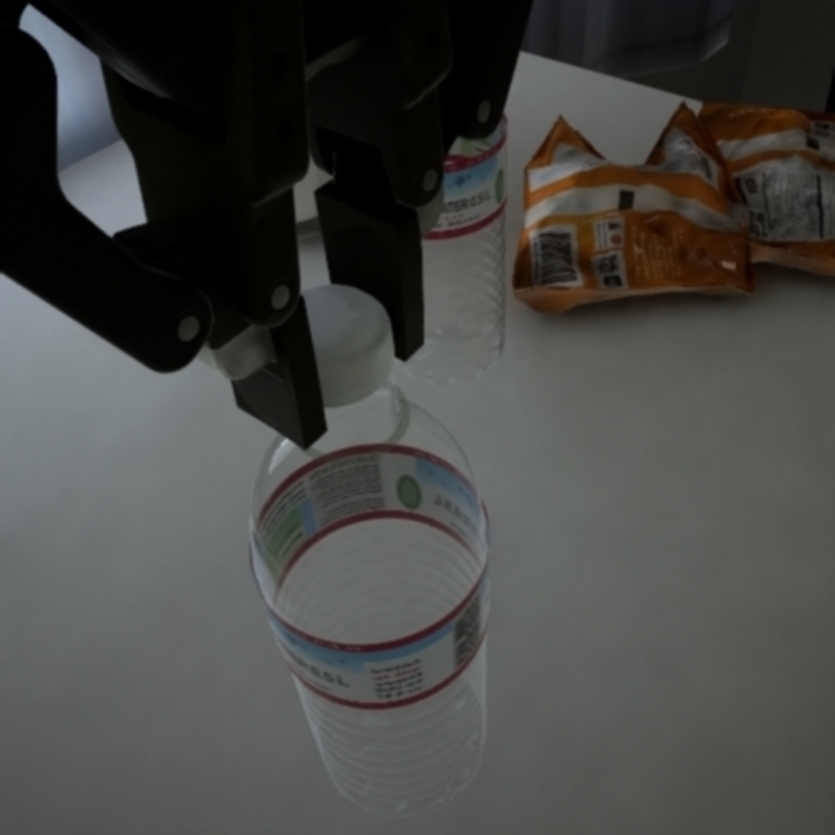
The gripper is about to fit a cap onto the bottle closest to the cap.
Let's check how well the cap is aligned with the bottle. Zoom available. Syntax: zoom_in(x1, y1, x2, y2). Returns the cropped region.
zoom_in(220, 310, 410, 500)
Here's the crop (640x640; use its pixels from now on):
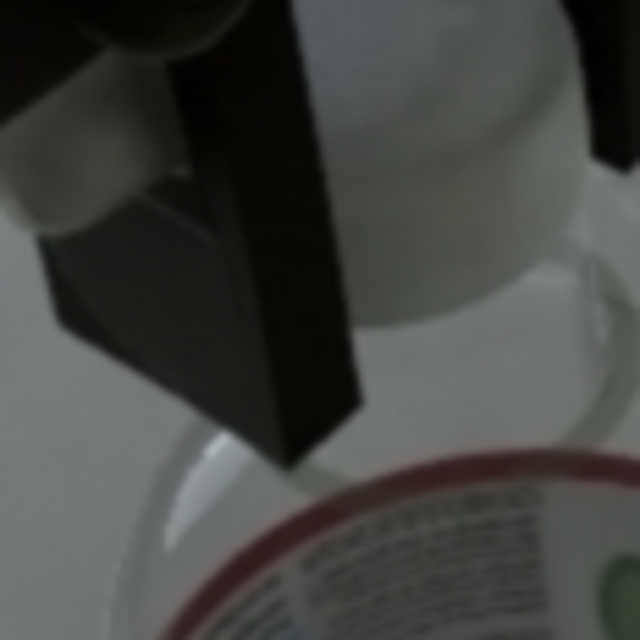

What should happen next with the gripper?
Move the cap 1.7 mm right and 5.4 mm towards the camera. Then guide it straight on.

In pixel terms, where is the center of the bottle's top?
(415, 250)

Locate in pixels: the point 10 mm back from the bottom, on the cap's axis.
(356, 63)

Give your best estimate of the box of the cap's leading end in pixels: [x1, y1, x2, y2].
[157, 30, 591, 335]

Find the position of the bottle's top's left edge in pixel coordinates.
(243, 283)

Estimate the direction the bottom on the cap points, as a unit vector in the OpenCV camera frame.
[0.04, 0.66, 0.75]

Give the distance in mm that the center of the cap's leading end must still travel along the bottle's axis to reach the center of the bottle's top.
2.2 mm

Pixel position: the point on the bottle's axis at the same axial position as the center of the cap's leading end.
(411, 226)

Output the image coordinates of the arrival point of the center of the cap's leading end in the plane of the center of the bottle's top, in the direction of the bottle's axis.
(378, 199)

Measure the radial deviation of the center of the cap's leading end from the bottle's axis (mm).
5.7 mm
